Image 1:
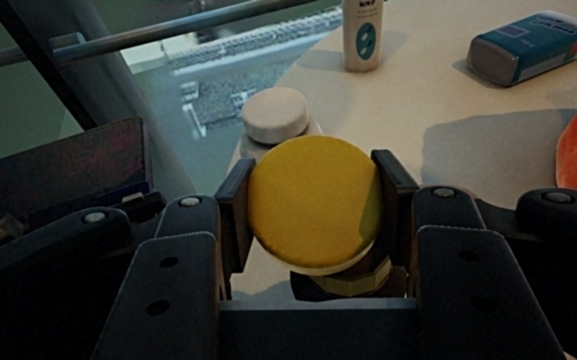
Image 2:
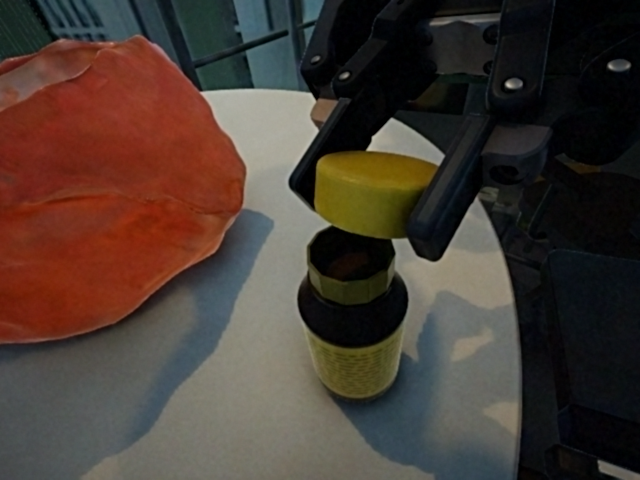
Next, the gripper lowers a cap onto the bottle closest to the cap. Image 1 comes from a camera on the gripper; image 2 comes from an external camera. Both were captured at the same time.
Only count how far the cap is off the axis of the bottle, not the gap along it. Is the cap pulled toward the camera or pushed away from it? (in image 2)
pulled

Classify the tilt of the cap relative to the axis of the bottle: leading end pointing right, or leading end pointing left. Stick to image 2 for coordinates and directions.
Left

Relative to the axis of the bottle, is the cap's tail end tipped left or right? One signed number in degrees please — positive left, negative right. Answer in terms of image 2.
-7.9

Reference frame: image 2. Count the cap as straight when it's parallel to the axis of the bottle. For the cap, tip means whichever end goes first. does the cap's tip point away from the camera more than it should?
no

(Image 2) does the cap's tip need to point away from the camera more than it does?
yes
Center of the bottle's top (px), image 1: (345, 237)
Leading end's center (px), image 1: (315, 212)
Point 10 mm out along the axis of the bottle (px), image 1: (345, 222)
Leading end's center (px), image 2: (375, 212)
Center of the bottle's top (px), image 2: (349, 249)
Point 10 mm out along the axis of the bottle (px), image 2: (348, 231)
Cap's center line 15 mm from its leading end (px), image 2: (382, 168)
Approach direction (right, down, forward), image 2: [0.11, 0.72, 0.68]
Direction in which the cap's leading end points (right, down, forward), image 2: [-0.06, 0.88, 0.48]
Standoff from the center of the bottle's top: 22 mm
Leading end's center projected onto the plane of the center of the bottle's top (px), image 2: (374, 255)
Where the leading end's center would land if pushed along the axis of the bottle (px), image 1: (320, 245)

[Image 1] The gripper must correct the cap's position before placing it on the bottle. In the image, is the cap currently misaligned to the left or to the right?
To the left

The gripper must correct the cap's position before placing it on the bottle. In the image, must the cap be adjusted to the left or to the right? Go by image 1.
To the right

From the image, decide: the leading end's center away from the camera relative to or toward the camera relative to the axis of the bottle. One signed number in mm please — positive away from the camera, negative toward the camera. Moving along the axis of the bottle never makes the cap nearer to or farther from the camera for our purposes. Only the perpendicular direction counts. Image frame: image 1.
-3
